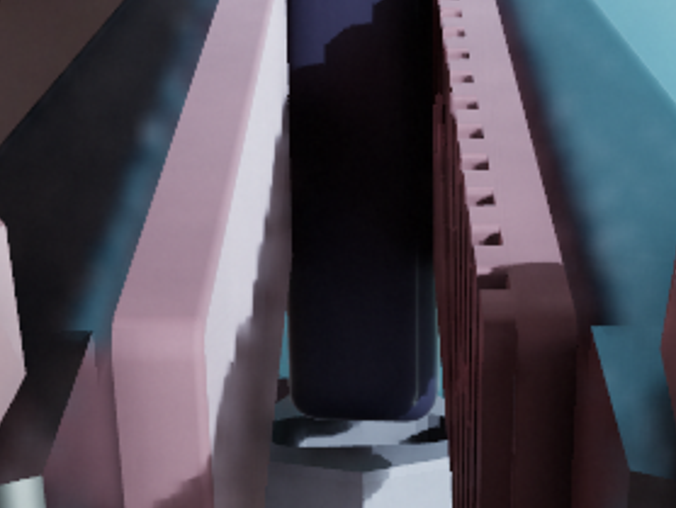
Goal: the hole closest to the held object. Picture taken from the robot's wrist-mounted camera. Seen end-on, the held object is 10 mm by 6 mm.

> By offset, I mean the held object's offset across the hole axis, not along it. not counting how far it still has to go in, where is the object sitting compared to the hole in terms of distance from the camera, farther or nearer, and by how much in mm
nearer, 2.3 mm
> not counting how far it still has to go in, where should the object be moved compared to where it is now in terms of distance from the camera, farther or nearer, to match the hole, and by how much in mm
farther, 2.3 mm
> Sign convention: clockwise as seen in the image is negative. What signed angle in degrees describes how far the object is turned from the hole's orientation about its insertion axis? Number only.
-8
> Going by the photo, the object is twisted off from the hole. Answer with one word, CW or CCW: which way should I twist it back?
CCW
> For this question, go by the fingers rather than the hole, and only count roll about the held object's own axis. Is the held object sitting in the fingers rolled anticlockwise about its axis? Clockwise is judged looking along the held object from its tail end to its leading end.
No
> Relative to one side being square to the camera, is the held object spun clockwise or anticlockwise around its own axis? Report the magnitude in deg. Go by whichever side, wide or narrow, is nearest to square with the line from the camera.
Clockwise, 8°
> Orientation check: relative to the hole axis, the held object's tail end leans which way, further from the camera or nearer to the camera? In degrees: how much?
Nearer, 5°
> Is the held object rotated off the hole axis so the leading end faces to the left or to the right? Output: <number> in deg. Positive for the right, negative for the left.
-1
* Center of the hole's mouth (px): [361, 429]
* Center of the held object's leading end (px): [365, 415]
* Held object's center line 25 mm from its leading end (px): [360, 40]
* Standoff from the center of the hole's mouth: 1.6 mm
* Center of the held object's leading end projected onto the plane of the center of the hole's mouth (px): [365, 437]
